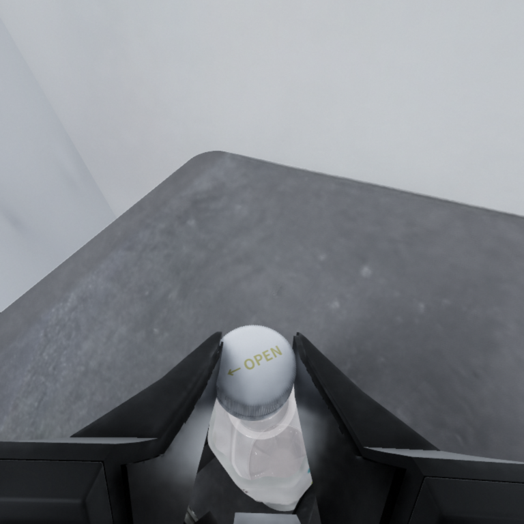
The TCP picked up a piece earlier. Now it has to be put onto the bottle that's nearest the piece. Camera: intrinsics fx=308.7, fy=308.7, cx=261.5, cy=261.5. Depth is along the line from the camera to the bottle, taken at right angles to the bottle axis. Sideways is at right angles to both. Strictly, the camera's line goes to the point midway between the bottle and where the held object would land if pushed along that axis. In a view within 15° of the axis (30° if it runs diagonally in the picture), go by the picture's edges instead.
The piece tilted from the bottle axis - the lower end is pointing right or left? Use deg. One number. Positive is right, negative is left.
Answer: -10

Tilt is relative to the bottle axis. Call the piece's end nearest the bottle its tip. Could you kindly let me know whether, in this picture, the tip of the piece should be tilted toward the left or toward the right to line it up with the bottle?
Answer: The tip should be tilted toward the right.
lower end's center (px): (252, 378)
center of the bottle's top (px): (257, 389)
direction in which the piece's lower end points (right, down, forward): [-0.06, 0.69, 0.72]
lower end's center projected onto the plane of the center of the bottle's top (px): (256, 390)
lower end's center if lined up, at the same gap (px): (254, 378)
